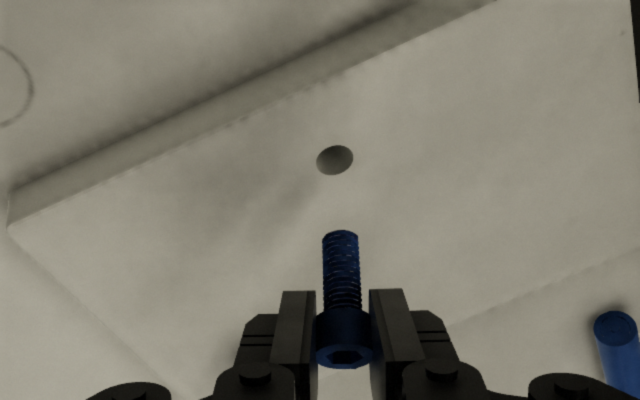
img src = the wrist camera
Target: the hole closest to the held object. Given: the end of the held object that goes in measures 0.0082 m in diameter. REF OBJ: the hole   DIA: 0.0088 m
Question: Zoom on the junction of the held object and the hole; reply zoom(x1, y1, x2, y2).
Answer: zoom(200, 100, 500, 400)
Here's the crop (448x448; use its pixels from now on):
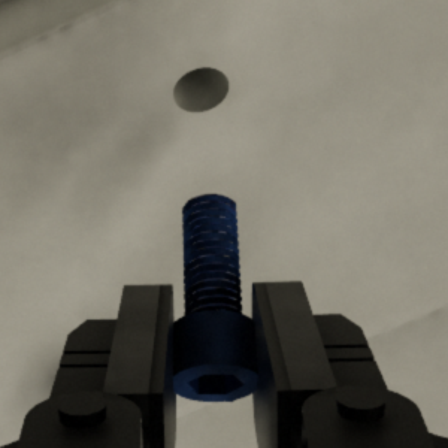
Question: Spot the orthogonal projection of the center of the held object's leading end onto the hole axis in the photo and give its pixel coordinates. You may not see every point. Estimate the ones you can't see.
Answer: (233, 178)
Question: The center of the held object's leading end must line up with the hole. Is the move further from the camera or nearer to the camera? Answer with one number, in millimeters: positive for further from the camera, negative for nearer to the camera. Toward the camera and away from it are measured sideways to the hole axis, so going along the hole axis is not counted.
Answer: -4.0
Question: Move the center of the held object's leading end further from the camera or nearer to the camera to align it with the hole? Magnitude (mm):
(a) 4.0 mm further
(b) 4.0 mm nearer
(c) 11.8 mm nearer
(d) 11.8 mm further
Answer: b
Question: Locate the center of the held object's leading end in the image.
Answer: (209, 206)
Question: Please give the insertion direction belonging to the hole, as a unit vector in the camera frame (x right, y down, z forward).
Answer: [-0.22, -0.66, 0.72]
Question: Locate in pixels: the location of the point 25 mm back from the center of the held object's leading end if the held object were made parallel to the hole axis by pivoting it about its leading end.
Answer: (253, 336)
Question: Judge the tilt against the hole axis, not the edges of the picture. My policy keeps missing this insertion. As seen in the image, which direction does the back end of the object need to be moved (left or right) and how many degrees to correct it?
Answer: Right, 14 degrees
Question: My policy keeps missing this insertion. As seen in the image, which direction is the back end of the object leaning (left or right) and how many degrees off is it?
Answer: Left, 14 degrees
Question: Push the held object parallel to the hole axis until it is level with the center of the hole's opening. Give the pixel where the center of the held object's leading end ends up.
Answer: (179, 118)
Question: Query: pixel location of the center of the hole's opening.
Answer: (201, 90)
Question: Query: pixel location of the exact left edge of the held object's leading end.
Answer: (182, 210)
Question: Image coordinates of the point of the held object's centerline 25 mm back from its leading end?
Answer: (214, 360)
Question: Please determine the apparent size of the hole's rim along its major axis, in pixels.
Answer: 56 px
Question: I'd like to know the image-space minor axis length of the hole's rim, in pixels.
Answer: 41 px
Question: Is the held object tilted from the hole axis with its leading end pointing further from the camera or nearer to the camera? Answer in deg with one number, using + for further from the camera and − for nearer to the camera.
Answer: -9
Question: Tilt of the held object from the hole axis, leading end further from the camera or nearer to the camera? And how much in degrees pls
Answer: nearer, 9°
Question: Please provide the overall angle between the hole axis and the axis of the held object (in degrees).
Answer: 17°
